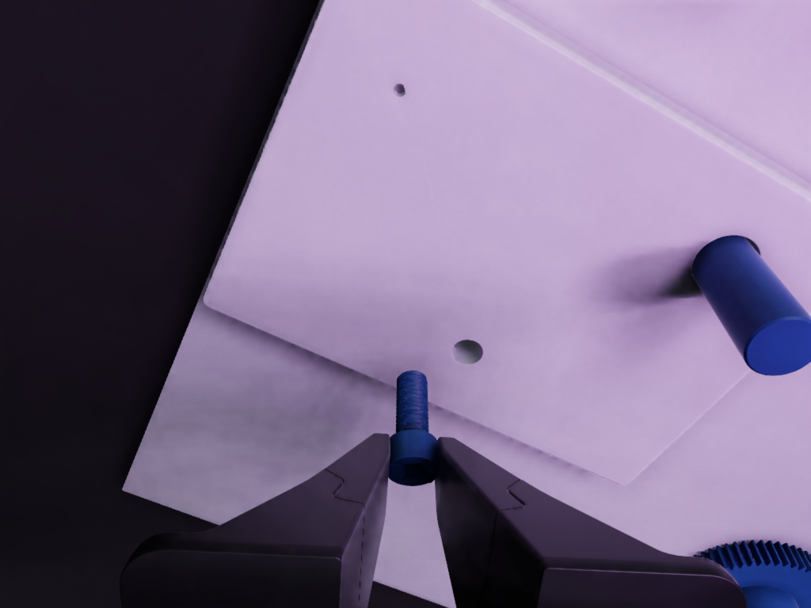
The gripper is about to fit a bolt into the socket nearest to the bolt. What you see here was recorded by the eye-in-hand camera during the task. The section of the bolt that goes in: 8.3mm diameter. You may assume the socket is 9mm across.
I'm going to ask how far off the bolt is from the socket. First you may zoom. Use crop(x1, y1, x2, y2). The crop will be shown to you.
crop(310, 290, 520, 500)
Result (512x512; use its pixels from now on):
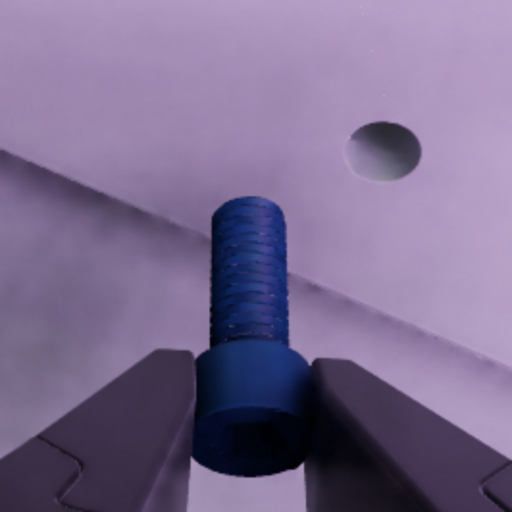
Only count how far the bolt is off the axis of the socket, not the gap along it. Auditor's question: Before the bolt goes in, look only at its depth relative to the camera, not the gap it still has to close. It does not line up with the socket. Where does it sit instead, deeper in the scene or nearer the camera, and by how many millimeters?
Nearer the camera, 3.8 mm
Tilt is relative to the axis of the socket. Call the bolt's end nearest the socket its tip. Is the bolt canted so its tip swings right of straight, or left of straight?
Left
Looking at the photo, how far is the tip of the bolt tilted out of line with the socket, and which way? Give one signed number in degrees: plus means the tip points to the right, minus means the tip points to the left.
-4°
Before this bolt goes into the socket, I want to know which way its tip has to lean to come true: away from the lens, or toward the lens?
Away from the lens
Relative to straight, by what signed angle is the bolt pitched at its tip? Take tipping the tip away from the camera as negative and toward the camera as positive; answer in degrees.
+10°
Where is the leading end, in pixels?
(248, 220)
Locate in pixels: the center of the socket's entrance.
(382, 153)
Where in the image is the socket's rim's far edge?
(381, 182)
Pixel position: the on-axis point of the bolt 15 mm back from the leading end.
(250, 332)
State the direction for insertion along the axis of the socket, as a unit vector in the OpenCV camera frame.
[0.06, -0.55, 0.84]
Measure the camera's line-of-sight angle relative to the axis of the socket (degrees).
37
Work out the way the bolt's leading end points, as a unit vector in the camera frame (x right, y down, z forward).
[-0.01, -0.69, 0.73]
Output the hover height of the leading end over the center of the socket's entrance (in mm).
17.8
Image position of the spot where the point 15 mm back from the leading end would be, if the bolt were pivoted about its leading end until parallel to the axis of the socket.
(241, 315)
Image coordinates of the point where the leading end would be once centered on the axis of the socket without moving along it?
(386, 250)
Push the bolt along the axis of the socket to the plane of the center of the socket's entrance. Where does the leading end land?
(255, 125)
